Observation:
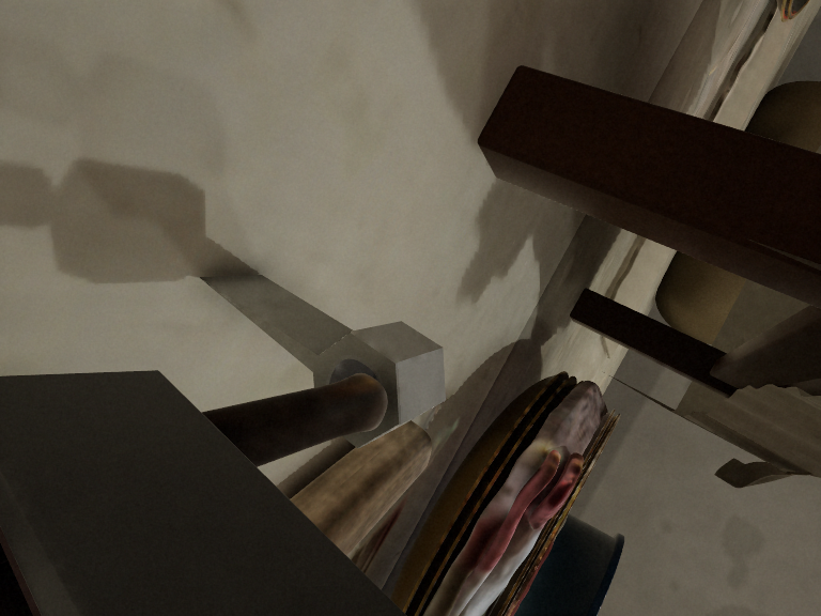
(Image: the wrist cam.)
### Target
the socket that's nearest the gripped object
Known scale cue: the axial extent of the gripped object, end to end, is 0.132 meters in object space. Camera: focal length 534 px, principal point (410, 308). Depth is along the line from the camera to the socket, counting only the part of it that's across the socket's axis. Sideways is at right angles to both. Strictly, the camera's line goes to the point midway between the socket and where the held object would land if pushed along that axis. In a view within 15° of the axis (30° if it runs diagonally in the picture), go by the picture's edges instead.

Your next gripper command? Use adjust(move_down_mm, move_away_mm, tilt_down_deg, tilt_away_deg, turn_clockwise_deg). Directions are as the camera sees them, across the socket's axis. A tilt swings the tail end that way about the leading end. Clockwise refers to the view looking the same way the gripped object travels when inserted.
adjust(-3.0, 6.4, 4, 2, 0)
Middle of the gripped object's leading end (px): (366, 400)
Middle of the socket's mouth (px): (353, 390)
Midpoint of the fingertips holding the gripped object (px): (48, 465)
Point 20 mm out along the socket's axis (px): (292, 413)
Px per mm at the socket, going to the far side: 3.6
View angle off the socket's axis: 37.8°
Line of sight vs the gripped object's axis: 35.0°
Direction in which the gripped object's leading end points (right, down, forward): [0.48, -0.01, 0.88]
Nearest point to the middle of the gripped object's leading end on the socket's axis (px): (339, 396)
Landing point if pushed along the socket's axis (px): (380, 395)
